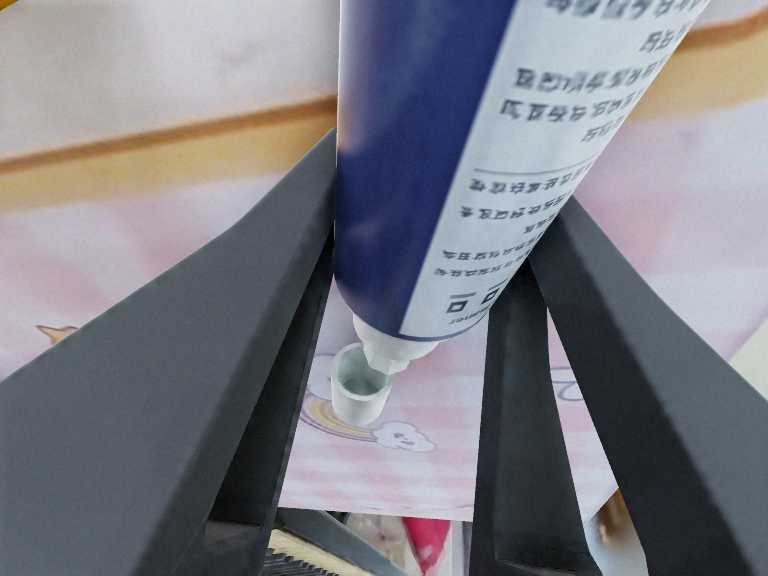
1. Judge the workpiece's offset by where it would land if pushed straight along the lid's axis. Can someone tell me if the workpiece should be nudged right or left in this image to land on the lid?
It should be nudged left.
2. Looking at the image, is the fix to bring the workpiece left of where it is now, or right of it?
The fix is to bring it left.
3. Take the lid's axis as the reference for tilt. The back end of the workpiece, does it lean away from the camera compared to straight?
No
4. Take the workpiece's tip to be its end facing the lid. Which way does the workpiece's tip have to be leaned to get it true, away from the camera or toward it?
Toward
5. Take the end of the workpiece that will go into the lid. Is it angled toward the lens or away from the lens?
Away from the lens
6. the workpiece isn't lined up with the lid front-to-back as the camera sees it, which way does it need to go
forward, toward the camera
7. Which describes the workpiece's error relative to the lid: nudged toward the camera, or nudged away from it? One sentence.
It's nudged away from the camera.
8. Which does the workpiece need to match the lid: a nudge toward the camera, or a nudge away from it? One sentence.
It needs a nudge toward the camera.
